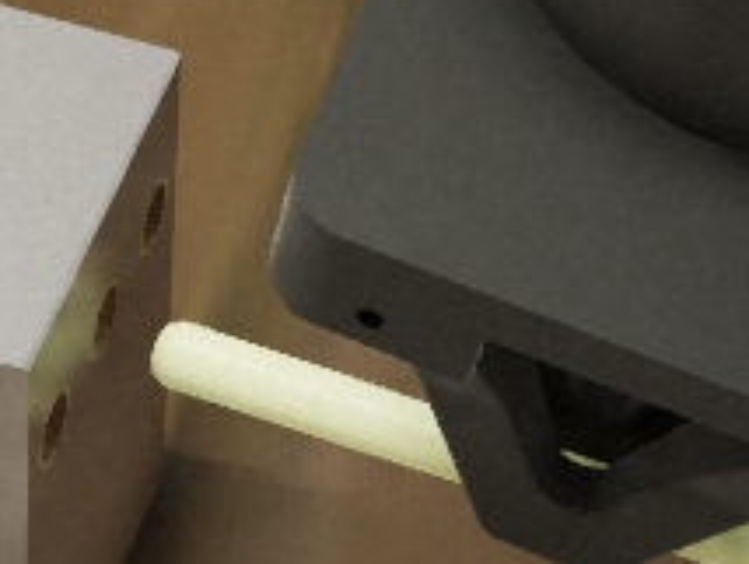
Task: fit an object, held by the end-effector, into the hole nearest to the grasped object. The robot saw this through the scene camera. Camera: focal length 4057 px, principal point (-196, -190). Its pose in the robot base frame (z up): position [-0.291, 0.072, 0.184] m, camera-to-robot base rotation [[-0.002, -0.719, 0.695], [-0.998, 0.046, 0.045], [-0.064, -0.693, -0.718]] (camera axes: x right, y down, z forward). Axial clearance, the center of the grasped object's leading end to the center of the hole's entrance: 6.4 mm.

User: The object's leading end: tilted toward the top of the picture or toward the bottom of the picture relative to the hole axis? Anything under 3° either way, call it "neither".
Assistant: neither

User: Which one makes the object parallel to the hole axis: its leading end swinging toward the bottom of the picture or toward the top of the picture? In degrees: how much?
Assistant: 2.4° down

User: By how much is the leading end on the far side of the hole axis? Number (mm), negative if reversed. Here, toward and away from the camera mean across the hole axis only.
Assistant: -1.2

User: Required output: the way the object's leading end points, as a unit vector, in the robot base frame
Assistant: [0.38, 0.92, 0.07]

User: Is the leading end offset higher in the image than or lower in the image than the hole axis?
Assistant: Lower

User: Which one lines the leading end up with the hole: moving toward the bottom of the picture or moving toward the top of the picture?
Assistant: Up

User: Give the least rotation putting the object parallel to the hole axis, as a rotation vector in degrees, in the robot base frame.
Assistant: [-4, 2, 0]

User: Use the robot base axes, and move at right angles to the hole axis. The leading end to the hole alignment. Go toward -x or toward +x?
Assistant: +x

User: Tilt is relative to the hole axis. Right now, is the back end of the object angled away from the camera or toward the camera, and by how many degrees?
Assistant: Away from the camera, 3.2 degrees

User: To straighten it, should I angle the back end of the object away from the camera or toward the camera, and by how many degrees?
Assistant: Toward the camera, 3.2 degrees

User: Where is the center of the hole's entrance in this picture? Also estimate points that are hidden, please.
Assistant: (105, 319)

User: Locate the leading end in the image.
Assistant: (156, 347)

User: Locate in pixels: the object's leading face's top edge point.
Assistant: (165, 317)

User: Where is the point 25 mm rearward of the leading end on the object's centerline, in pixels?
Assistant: (378, 421)

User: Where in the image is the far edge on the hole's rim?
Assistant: (112, 321)

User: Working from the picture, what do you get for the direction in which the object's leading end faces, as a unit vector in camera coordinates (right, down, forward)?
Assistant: [-0.92, -0.28, 0.26]

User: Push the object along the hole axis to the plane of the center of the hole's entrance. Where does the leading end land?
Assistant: (99, 331)

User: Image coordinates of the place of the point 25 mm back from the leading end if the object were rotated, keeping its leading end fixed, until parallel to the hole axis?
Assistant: (380, 412)
